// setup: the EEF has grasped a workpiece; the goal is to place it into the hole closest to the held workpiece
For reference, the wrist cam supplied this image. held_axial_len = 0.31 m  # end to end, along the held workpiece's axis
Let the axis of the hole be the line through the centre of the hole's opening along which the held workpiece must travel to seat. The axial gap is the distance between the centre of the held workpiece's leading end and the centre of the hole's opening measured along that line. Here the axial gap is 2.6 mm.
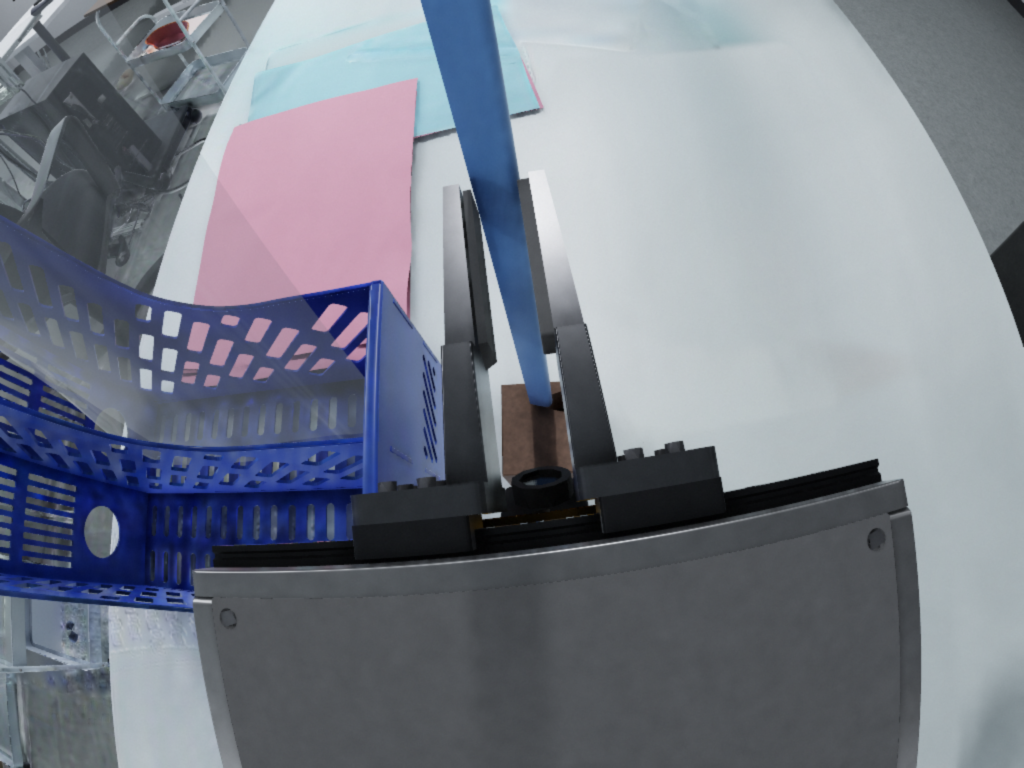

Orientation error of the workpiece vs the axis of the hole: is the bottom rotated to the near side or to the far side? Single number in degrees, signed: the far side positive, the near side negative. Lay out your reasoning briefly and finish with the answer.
If it were straight, the workpiece would be seen about 19° from end-on
It's seen about 19° from end-on
Its back end leans 19 - 19 = 0°
Final answer: 0
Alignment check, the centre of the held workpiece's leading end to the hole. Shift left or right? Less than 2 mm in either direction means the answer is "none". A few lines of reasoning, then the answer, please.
Bottom at (541, 400), hole at (557, 401)
Gap along the axis ≈ 2.6 mm
Pushed straight in, it lands at (541, 402)
Its miss has a component of 15.5 px left
Scale that way ≈ 1.75 px/mm
Offset = 15.5 / 1.75 = 8.9 mm
Final answer: right
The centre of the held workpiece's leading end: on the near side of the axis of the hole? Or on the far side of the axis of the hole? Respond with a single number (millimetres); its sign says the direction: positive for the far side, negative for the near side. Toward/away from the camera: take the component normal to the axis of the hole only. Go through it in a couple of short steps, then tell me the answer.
Bottom at (541, 400), hole at (557, 401)
Gap along the axis ≈ 2.6 mm
Pushed straight in, it lands at (541, 402)
Its miss has a component of 2.8 px to the far side
Scale that way ≈ 1.66 px/mm
Offset = 2.8 / 1.66 = 1.7 mm
Final answer: +1.7
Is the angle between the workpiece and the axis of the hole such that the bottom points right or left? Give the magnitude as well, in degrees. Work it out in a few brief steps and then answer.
Bottom at (541, 400)
50 mm back along its center line: (534, 367)
If it were straight, that would be at (532, 368)
The difference has a component of 2.1 px right
At about 2.08 px/mm, that's 2.1 / 2.08 = 1.0 mm
Its back end leans asin(1.0 / 50) = 1° that way, so its bottom points left
Final answer: left, 1°
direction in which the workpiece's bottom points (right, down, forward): [0.12, 0.35, 0.93]
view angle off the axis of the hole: 18°
